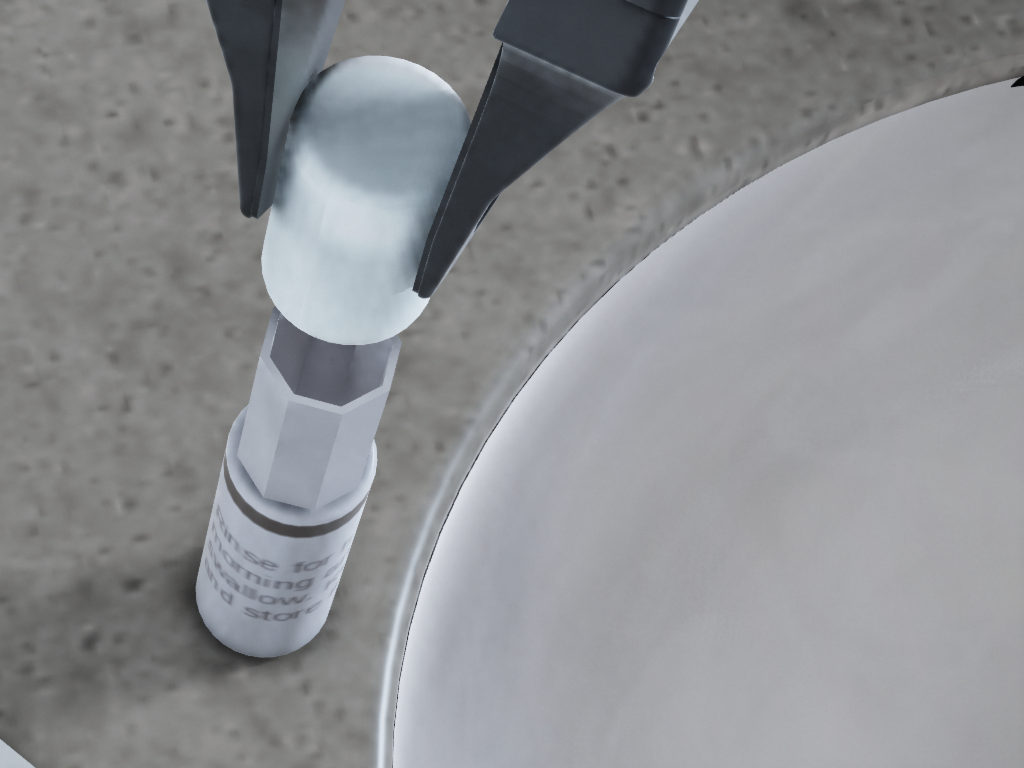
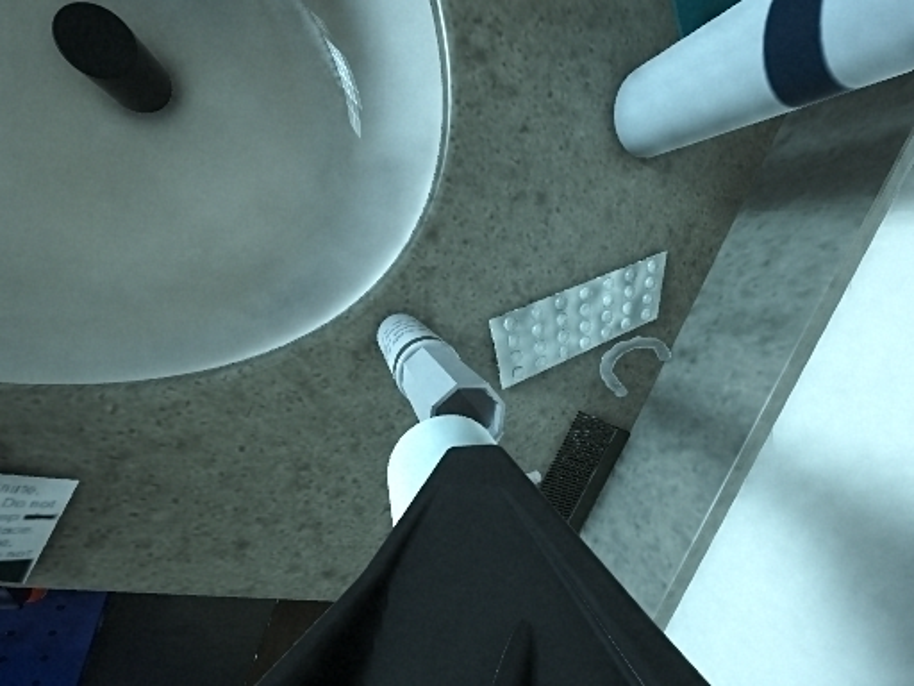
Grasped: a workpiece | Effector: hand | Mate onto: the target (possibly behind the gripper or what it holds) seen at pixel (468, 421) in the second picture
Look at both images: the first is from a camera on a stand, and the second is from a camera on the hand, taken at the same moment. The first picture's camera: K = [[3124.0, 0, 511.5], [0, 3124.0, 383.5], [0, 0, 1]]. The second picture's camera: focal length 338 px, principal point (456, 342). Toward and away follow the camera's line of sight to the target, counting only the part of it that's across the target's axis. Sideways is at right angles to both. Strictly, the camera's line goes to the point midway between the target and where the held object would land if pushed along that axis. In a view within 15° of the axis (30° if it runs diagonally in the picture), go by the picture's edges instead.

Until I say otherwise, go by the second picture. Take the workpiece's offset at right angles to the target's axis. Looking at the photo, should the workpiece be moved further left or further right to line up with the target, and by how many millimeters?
Further right, 12.1 mm

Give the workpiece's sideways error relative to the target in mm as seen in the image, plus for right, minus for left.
-12.1 mm

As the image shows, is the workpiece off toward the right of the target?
No

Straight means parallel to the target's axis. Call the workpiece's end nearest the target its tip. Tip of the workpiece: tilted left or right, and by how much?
Right by 4°

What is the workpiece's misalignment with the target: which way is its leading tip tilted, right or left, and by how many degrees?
Right, 4 degrees

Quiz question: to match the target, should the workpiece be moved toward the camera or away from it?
Toward it

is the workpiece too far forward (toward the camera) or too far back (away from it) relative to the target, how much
too far back, 2.9 mm

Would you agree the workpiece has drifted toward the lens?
No
